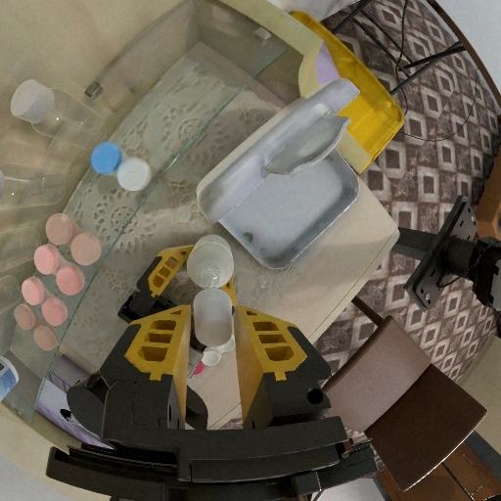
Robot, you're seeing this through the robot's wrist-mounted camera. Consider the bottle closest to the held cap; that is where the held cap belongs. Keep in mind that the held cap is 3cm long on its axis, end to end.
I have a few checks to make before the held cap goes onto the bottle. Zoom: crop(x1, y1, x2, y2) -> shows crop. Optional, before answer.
crop(150, 250, 250, 350)
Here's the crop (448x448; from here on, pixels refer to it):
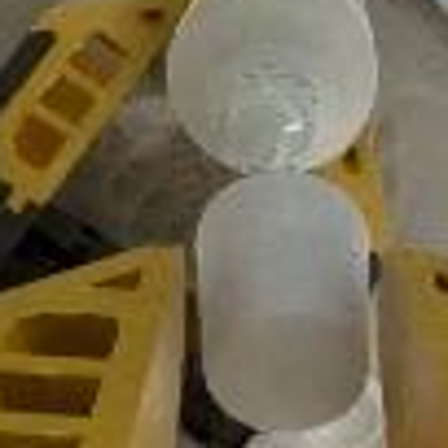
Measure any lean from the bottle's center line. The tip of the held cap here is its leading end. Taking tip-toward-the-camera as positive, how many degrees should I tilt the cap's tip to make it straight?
-9 degrees
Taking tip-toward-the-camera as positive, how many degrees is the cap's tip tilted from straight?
9 degrees
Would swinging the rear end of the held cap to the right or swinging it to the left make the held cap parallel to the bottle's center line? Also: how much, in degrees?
left, 1°
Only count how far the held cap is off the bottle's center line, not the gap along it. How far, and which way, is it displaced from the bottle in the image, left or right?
3.7 mm right
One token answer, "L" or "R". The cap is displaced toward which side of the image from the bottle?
R
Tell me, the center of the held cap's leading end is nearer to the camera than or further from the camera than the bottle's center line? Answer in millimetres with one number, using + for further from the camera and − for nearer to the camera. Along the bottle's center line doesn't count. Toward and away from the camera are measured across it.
4.5
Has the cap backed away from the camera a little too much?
Yes
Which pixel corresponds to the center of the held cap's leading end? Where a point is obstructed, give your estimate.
(282, 243)
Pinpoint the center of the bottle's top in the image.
(262, 152)
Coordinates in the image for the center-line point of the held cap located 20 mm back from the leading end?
(285, 327)
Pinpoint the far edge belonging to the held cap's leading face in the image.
(279, 312)
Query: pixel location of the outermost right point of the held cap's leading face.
(369, 246)
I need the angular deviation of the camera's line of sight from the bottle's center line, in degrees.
19°
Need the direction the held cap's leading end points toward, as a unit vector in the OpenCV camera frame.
[-0.15, -0.35, 0.92]
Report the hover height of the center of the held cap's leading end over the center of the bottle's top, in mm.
26.8 mm
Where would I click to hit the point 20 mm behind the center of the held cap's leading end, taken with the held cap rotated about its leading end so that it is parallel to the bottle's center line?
(281, 306)
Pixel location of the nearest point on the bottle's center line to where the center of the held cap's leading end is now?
(258, 213)
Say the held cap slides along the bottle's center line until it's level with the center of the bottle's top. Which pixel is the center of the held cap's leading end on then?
(283, 178)
